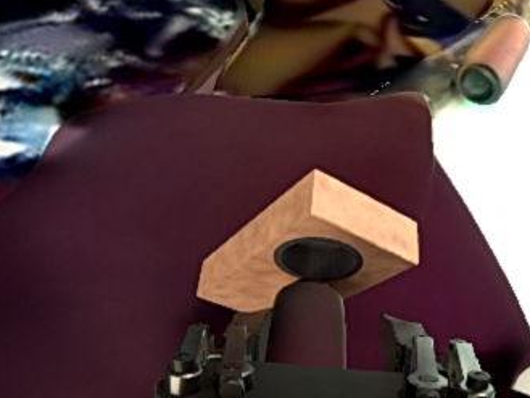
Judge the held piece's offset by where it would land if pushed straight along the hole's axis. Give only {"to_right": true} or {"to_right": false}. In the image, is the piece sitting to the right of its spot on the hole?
{"to_right": false}
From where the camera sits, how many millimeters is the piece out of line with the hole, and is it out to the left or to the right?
2 mm, to the left
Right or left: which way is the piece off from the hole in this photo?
It's off to the left.
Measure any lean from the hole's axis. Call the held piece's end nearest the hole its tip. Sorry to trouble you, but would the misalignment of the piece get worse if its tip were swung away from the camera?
Yes
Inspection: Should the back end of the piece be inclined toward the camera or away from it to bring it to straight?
The back end should be inclined 12.8° away from the camera.
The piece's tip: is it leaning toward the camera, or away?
away
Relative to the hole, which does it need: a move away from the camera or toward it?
toward
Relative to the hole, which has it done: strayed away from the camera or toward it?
away
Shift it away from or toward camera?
Toward
